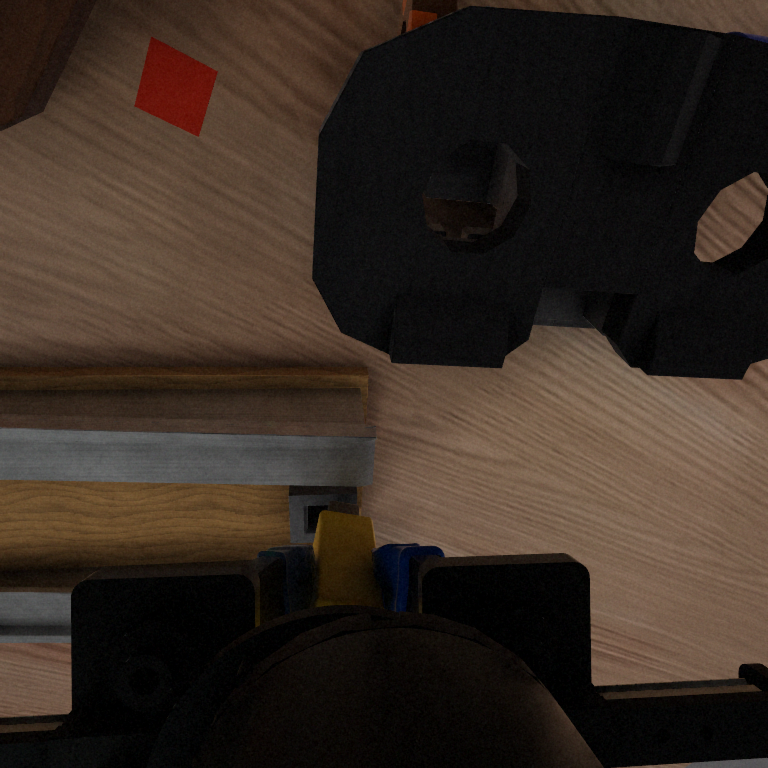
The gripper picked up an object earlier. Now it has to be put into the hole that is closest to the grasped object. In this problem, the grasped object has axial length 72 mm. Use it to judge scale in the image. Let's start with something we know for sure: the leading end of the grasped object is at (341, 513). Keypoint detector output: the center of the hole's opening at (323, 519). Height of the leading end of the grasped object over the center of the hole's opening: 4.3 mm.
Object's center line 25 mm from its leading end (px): (342, 545)
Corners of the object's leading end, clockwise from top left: (330, 498), (356, 503), (351, 526), (325, 522)
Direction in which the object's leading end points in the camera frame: [-0.09, -0.23, 0.97]
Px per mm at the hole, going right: 2.4
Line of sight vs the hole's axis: 46 degrees
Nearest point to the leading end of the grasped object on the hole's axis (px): (323, 526)
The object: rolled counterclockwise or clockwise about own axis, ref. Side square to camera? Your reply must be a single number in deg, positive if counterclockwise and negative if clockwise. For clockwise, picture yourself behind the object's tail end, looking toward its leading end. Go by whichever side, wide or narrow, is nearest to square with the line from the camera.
-13
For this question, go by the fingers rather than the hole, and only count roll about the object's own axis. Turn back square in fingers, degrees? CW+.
-12°
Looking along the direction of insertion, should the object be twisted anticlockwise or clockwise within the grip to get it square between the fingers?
anticlockwise
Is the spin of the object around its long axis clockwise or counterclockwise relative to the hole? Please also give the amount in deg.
11 degrees clockwise
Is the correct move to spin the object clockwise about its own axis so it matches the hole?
No
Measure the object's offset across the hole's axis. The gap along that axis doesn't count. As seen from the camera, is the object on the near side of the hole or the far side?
near
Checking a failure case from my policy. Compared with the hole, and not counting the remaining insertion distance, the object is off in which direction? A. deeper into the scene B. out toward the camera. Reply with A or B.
B
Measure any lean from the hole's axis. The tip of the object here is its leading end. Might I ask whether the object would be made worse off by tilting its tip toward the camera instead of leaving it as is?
No
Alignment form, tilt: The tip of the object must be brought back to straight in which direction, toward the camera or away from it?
The tip must be brought back 18° toward the camera.
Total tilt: 18 degrees
